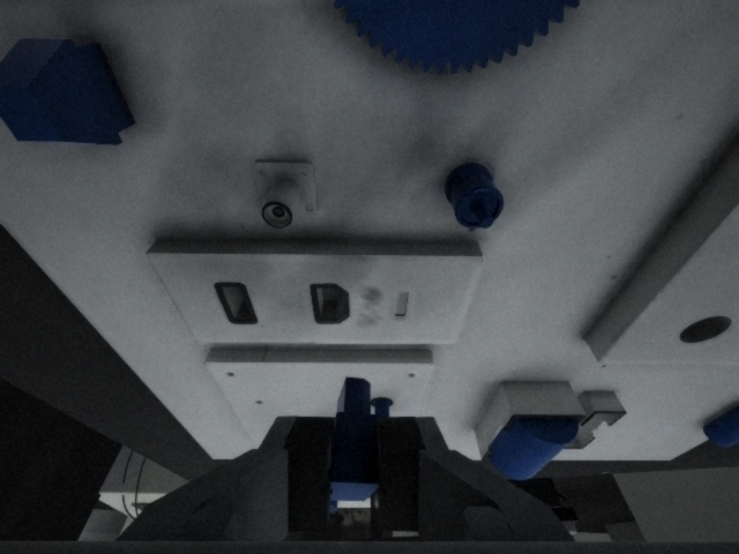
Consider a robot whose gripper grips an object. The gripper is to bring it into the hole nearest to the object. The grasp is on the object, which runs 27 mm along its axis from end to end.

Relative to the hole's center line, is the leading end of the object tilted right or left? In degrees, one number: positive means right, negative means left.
0
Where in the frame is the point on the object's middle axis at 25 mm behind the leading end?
[350, 484]
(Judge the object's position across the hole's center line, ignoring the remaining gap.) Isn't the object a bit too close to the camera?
No
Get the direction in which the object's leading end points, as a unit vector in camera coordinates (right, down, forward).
[0.00, -0.71, 0.70]
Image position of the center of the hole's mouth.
[330, 304]
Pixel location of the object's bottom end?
[353, 390]
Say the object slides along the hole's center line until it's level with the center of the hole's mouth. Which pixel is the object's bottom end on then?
[356, 308]
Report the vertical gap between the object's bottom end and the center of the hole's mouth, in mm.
34.8 mm
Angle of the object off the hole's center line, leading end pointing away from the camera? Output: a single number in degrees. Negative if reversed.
-3
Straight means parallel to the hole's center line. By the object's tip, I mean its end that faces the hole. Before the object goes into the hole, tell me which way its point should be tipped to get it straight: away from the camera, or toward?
Away
